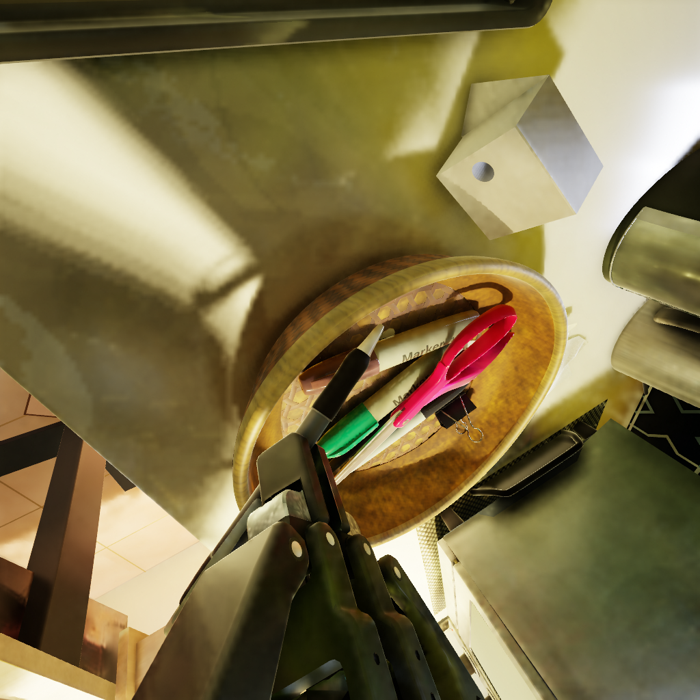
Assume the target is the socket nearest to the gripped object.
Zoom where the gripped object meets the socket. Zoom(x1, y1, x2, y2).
zoom(200, 60, 560, 420)
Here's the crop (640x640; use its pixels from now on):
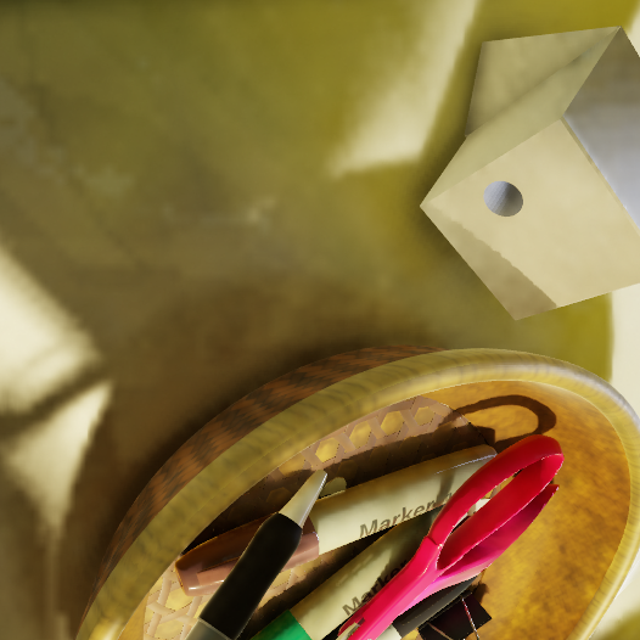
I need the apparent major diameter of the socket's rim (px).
41
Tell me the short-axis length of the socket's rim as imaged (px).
34
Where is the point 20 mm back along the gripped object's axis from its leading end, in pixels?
(280, 534)
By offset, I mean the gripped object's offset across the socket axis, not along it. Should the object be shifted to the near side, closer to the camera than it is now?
Yes
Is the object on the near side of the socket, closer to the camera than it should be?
No
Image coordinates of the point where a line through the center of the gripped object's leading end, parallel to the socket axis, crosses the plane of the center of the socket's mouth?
(493, 213)
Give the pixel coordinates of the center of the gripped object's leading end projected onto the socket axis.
(327, 465)
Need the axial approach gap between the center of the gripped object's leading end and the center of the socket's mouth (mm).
93
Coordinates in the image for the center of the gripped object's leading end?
(323, 472)
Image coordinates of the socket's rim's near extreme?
(512, 184)
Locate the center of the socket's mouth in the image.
(503, 199)
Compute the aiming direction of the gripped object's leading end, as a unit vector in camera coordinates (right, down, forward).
[0.56, -0.80, 0.21]
